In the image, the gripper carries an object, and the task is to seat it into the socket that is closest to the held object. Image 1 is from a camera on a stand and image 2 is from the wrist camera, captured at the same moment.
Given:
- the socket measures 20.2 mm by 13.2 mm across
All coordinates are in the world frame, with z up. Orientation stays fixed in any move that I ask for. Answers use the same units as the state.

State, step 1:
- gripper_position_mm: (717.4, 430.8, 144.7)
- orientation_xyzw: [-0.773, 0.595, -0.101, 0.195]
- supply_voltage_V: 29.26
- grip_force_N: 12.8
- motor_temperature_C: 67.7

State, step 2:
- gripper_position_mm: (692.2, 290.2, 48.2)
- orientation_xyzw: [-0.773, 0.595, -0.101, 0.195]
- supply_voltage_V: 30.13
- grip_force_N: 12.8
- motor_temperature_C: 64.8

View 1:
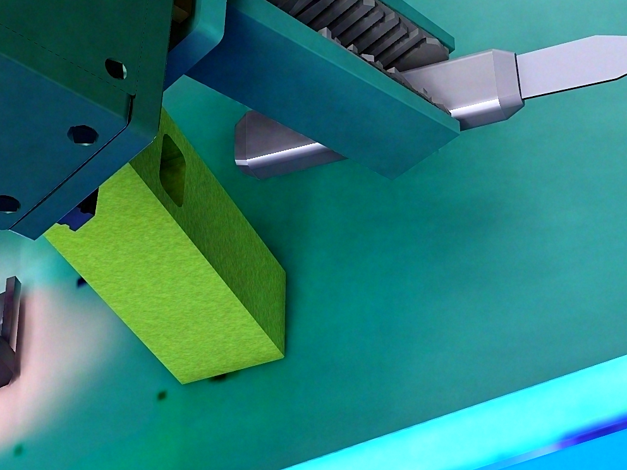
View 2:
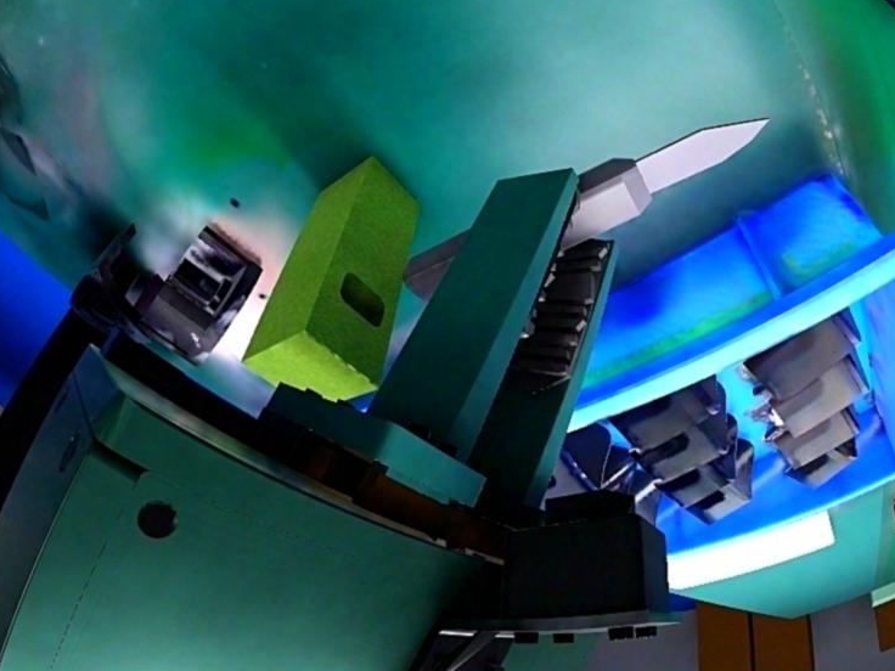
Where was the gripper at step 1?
(717.4, 430.8, 144.7)

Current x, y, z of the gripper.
(692.2, 290.2, 48.2)
